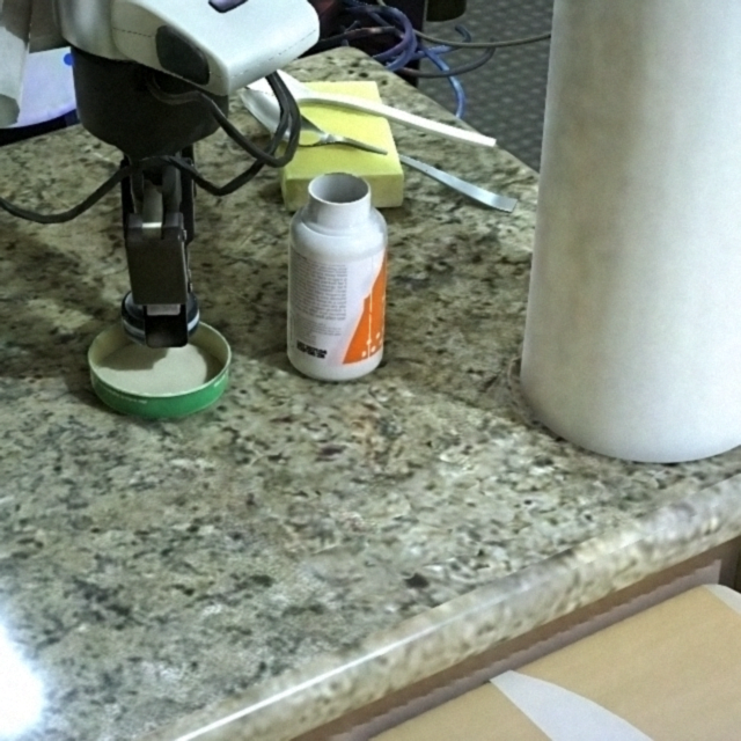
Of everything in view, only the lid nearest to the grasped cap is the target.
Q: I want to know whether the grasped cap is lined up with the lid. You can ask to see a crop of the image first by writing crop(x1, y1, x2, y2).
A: crop(30, 200, 310, 480)
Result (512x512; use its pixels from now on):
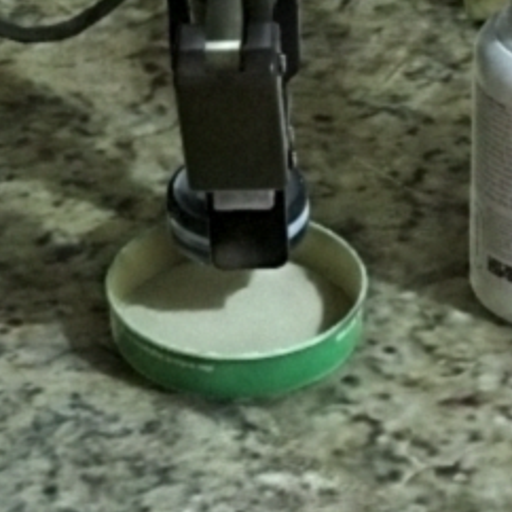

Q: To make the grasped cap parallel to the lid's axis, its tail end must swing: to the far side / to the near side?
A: far side

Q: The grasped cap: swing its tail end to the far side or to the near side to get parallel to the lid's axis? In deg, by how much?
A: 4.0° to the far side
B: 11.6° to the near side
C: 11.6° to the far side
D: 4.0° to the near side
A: A

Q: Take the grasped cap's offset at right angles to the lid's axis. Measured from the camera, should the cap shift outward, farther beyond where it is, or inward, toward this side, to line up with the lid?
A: Inward

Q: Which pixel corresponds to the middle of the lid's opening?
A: (236, 280)

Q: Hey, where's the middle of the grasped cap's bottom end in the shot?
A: (238, 226)

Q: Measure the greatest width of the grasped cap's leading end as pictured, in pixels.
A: 141

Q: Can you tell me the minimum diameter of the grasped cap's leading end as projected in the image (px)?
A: 86

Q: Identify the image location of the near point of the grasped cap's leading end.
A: (239, 269)

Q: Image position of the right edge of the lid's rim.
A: (361, 278)

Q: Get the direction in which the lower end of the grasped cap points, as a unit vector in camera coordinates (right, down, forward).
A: [-0.01, 0.78, 0.63]

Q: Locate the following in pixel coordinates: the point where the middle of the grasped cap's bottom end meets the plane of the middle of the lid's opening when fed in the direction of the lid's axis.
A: (239, 236)

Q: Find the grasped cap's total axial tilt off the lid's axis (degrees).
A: 4.3
